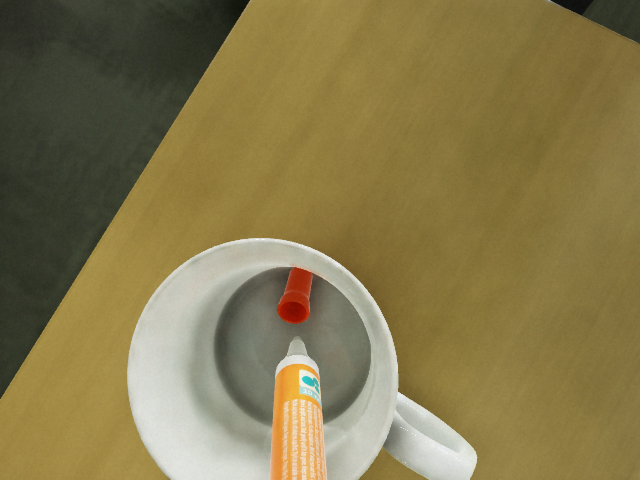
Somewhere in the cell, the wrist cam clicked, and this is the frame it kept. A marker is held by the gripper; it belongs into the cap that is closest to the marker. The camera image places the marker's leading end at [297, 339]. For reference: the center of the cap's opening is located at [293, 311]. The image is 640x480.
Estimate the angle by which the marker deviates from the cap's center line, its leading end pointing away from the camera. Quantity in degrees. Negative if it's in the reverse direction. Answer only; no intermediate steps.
17

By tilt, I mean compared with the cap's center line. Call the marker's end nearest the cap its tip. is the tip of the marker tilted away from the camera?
yes

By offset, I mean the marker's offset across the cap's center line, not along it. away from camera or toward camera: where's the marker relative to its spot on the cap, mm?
toward camera, 3.2 mm

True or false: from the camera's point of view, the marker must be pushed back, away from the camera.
True

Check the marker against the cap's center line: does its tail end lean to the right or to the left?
Right

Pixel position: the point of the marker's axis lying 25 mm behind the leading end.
[297, 373]

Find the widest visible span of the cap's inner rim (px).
27

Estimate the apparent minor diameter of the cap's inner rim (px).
19

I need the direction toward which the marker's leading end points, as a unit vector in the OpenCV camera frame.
[-0.05, -0.33, 0.94]

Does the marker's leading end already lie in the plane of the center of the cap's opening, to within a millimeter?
No

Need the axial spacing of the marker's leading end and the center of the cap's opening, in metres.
0.0193

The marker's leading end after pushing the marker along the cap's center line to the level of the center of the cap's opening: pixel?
[302, 308]

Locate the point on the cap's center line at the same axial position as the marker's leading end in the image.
[286, 342]

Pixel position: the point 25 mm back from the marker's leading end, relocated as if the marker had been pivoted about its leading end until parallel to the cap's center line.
[288, 386]

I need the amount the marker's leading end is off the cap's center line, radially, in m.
0.0052
